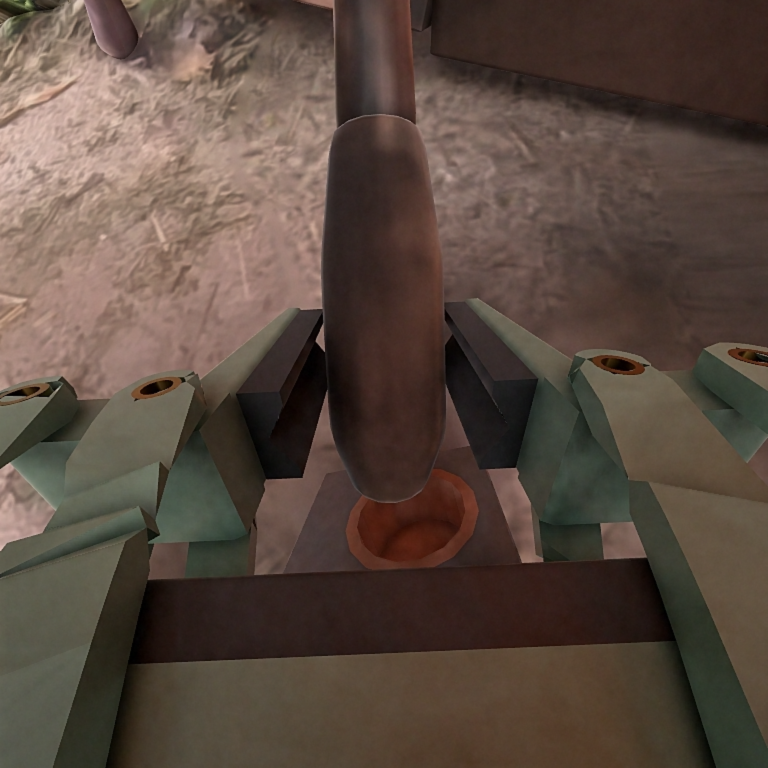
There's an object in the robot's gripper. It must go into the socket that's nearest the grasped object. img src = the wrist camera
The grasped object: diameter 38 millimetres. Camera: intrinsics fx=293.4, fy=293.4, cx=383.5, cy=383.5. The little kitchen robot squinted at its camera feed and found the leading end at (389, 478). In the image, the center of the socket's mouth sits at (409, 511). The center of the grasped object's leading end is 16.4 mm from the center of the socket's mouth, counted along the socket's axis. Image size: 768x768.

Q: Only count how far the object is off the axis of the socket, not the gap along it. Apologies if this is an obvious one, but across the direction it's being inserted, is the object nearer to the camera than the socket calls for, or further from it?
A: further

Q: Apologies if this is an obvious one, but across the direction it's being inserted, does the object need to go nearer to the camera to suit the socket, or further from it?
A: nearer

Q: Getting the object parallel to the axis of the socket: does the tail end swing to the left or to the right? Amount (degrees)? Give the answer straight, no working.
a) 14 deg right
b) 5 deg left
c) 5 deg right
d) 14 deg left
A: d

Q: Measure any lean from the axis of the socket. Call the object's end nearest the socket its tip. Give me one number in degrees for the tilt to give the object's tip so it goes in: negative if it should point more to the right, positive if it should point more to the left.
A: -14°

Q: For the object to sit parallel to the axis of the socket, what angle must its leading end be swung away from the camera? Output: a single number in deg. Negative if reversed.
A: -4

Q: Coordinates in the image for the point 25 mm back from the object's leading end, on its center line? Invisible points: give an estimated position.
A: (387, 417)

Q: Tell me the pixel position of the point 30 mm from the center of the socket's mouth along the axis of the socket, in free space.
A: (387, 445)

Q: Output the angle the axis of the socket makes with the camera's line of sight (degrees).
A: 48

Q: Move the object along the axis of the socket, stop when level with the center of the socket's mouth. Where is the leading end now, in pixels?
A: (401, 512)

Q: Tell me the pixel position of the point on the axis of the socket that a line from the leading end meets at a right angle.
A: (398, 476)
